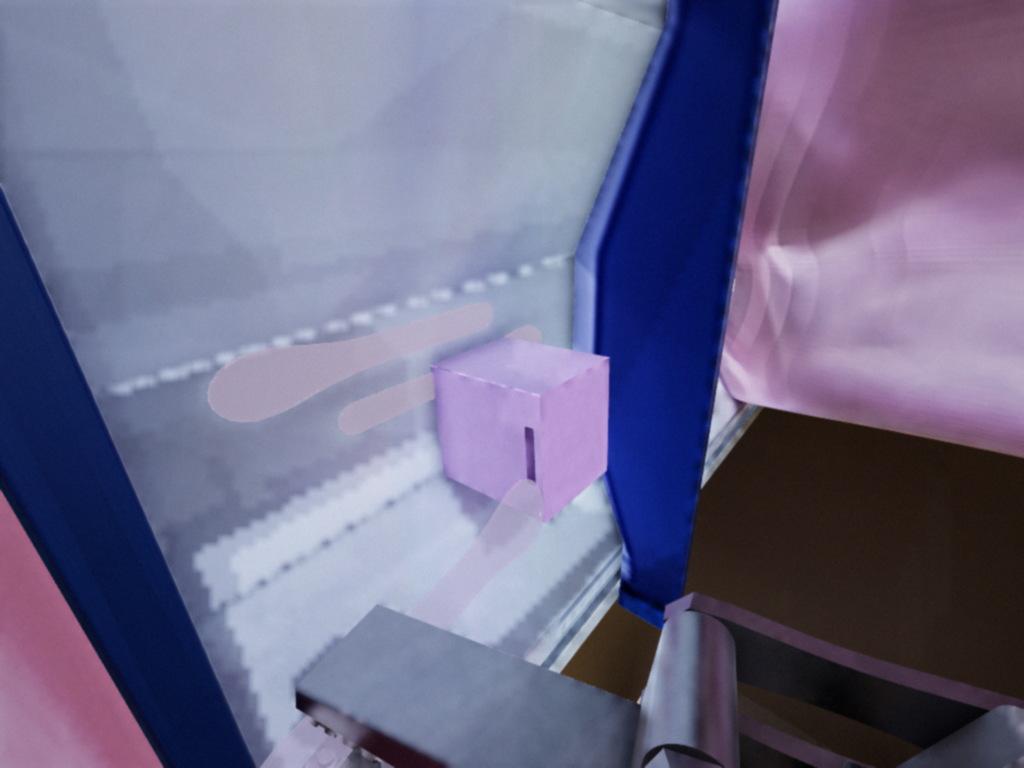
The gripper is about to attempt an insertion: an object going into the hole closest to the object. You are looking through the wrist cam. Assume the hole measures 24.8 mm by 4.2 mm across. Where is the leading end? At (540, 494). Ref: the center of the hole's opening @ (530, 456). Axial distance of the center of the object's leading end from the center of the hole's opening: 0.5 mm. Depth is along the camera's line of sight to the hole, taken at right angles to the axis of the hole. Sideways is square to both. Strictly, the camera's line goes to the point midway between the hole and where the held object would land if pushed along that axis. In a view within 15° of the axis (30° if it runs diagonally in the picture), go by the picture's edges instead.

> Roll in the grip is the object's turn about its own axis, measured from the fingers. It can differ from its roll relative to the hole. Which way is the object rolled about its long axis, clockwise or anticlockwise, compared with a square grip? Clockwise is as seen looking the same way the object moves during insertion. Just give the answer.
Anticlockwise
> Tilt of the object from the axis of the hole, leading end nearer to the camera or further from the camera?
Further
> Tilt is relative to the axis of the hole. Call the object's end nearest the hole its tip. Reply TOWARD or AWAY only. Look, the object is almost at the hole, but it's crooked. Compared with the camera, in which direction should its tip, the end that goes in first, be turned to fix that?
TOWARD
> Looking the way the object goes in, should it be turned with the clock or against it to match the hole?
With it
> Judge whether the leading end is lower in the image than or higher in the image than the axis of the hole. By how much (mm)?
Lower, 14 mm
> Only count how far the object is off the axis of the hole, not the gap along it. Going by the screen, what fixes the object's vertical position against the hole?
Bring it higher
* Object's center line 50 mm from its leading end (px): (475, 568)
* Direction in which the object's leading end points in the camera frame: [0.43, -0.23, 0.87]
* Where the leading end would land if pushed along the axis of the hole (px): (541, 494)
